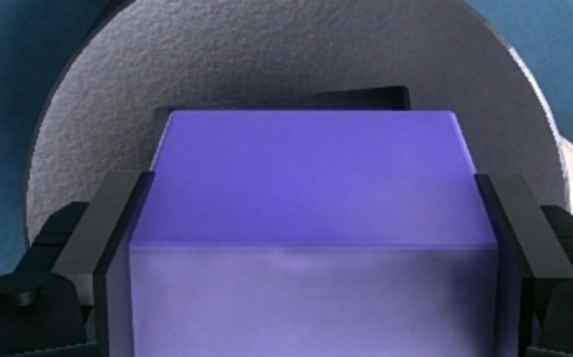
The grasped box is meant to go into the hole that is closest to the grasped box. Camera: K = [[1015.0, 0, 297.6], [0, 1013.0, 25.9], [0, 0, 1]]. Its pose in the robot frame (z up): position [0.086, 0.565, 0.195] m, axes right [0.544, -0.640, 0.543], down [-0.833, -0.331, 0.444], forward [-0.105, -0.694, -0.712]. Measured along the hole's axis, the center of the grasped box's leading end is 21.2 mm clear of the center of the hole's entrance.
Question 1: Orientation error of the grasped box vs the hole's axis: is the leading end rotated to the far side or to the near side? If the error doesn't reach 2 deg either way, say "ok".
near side
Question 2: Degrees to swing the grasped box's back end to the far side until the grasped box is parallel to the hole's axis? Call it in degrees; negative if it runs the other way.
-10
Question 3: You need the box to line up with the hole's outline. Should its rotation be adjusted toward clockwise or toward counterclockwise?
It should be adjusted toward counterclockwise.
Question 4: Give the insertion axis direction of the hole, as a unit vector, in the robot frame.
[0.00, -0.66, -0.75]
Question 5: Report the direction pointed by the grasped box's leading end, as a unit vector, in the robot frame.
[0.14, -0.58, -0.80]
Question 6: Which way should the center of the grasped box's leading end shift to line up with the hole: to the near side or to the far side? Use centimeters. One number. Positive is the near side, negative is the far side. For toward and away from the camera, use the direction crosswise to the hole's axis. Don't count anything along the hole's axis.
-0.37
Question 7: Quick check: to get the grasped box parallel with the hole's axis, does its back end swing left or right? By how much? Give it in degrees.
left, 1 deg
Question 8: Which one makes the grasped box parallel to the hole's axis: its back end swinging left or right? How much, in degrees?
left, 1 deg
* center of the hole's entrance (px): (295, 219)
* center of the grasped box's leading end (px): (316, 235)
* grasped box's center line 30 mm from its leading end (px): (316, 326)
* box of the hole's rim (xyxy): [151, 82, 435, 351]
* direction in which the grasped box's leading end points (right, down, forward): [0.01, -0.28, 0.96]
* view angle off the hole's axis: 17 deg
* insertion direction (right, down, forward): [0.02, -0.11, 0.99]
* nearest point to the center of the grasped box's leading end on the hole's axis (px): (292, 254)
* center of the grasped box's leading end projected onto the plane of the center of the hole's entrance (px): (316, 202)
